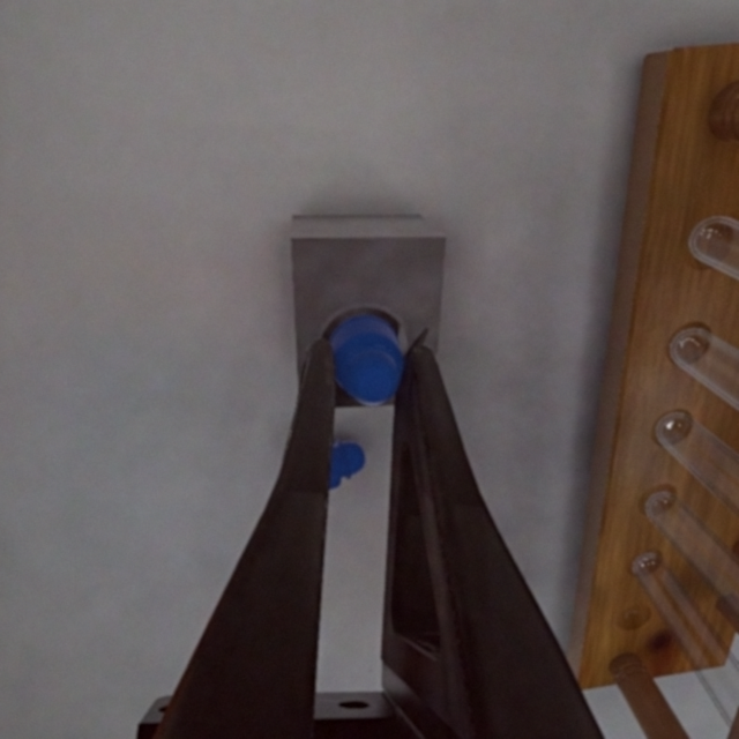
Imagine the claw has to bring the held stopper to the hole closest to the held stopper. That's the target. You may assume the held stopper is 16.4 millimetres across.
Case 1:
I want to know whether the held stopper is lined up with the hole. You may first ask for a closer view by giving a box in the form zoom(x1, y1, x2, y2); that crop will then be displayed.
zoom(270, 260, 430, 420)
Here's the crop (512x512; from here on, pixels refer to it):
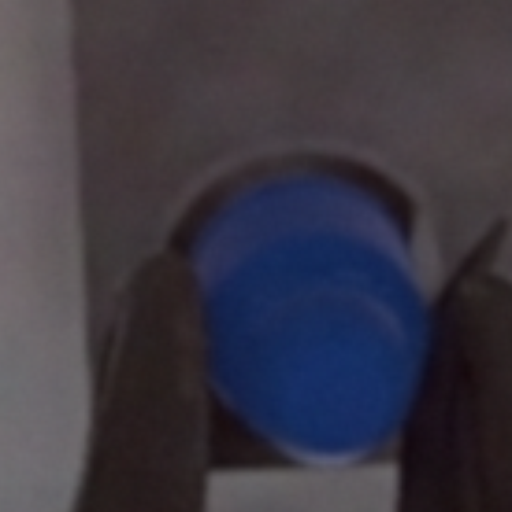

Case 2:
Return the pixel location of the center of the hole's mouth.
[300, 285]

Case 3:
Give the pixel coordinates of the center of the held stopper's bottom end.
[300, 285]

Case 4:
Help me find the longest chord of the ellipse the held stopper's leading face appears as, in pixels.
228 px

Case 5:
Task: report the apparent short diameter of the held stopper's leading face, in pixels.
207 px

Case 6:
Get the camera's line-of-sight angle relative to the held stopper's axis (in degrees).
23°

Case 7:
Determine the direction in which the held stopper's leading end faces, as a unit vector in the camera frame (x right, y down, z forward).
[-0.12, -0.41, 0.90]

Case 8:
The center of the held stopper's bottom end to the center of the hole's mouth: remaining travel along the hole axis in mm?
4.1 mm

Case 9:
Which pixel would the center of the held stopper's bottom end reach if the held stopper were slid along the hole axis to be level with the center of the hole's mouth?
[294, 263]

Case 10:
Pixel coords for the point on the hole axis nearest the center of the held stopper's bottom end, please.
[306, 307]

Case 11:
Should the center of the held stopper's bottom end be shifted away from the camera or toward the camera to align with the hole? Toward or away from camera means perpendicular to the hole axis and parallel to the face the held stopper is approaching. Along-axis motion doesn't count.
Away

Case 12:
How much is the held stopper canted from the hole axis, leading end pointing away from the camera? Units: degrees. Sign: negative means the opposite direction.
+1

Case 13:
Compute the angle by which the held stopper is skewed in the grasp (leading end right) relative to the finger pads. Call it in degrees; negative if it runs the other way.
-1
